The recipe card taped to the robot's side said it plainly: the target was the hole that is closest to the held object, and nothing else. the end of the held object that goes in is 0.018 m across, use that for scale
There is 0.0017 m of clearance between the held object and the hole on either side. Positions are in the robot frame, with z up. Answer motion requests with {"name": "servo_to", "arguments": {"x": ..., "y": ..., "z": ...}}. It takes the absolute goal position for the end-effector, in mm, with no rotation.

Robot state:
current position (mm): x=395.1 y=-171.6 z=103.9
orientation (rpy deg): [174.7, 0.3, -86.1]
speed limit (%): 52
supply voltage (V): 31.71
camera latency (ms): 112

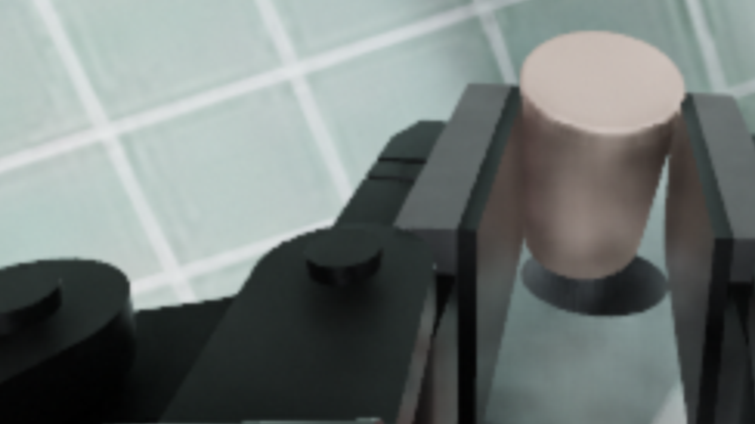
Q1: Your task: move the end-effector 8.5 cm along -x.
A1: {"name": "servo_to", "arguments": {"x": 310.1, "y": -171.6, "z": 103.9}}
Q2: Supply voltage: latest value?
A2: 31.71 V
